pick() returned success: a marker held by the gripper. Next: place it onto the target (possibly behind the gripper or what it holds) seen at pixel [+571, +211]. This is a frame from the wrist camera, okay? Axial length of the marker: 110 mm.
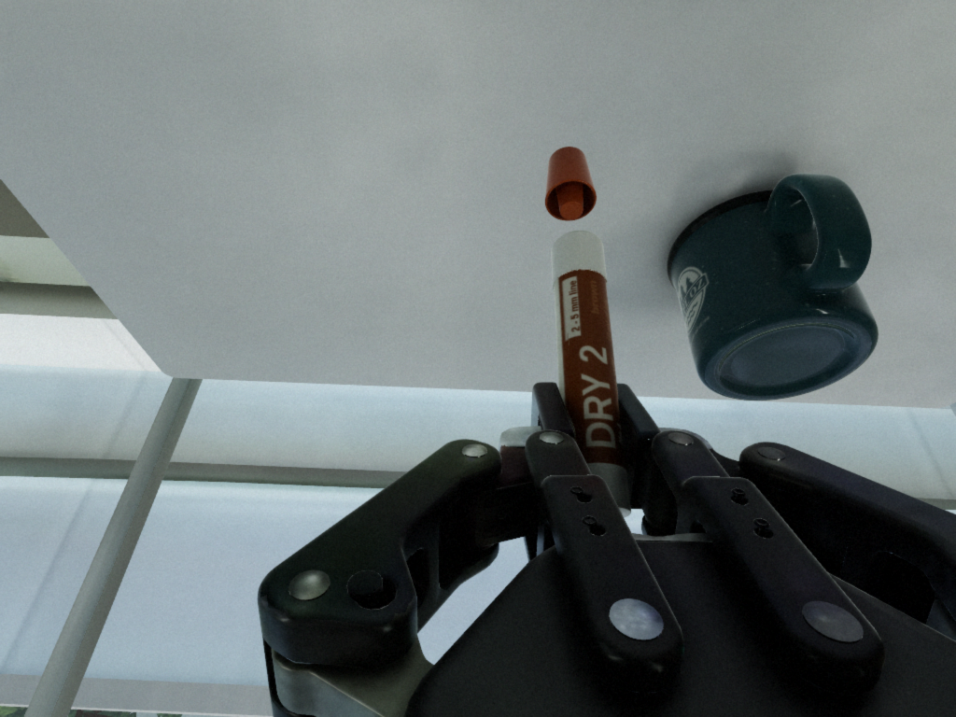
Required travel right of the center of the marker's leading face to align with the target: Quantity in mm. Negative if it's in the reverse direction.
-0.6

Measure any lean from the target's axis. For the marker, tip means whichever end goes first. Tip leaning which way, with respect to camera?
Toward the camera.
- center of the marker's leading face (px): [576, 247]
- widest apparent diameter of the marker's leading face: 52 px
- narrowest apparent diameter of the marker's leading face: 34 px
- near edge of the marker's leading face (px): [575, 229]
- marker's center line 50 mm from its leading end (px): [587, 375]
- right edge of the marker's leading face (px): [603, 243]
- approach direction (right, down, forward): [0.04, -0.82, 0.57]
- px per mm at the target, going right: 2.8
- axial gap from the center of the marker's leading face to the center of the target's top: 18.5 mm
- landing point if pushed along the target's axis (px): [573, 211]
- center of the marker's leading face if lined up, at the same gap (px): [574, 246]
